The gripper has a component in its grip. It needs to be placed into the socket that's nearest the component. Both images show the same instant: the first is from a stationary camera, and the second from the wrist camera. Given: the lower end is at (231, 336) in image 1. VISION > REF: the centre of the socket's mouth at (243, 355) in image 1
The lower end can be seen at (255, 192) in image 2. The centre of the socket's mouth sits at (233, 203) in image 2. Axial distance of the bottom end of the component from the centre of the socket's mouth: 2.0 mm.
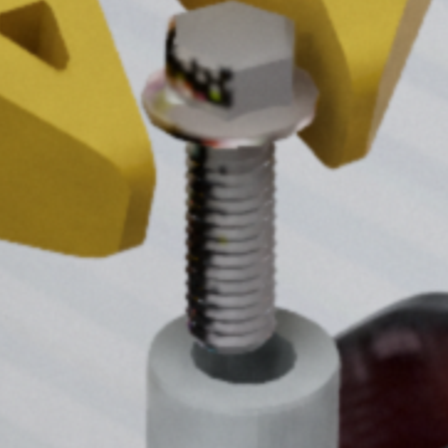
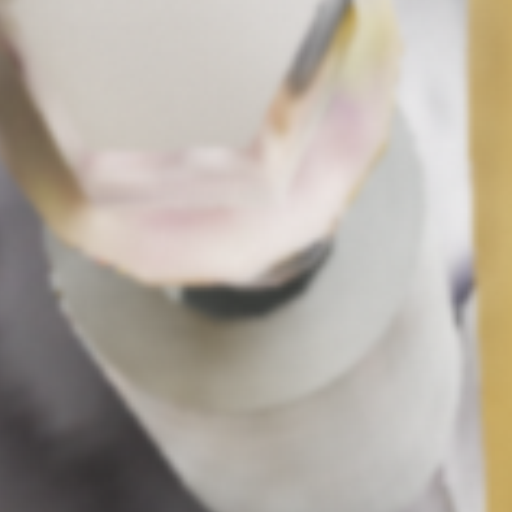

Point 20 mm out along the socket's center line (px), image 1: (248, 140)
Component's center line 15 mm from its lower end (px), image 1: (228, 171)
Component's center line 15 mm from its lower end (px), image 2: (216, 104)
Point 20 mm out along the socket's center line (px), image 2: (168, 52)
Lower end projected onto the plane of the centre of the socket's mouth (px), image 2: (260, 205)
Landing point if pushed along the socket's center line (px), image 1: (230, 357)
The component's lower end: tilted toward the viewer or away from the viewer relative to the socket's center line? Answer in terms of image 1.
Toward
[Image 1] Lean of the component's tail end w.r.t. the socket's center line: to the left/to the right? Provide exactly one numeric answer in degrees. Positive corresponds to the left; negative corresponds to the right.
+2
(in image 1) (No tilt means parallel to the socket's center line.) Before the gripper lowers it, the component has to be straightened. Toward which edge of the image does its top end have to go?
Right
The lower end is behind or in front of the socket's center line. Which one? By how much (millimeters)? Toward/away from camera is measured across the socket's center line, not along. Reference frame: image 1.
0 mm
